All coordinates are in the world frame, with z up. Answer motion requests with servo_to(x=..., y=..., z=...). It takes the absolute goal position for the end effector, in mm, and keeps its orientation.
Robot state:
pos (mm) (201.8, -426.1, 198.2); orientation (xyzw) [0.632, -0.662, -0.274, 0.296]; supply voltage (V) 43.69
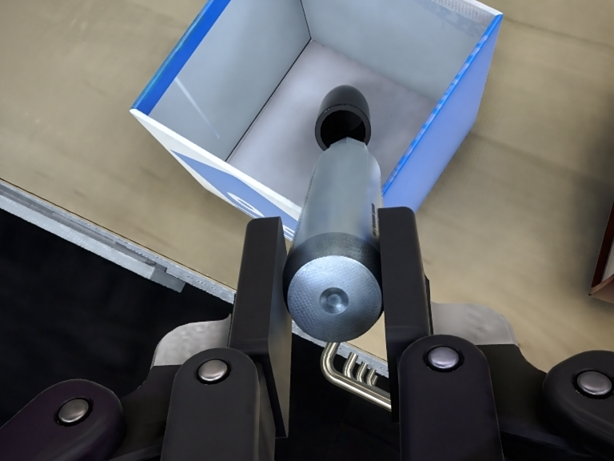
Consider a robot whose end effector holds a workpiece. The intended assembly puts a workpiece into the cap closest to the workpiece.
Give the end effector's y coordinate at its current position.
-426.1
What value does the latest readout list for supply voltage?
43.69 V
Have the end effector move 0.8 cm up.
servo_to(x=201.8, y=-426.1, z=206.2)
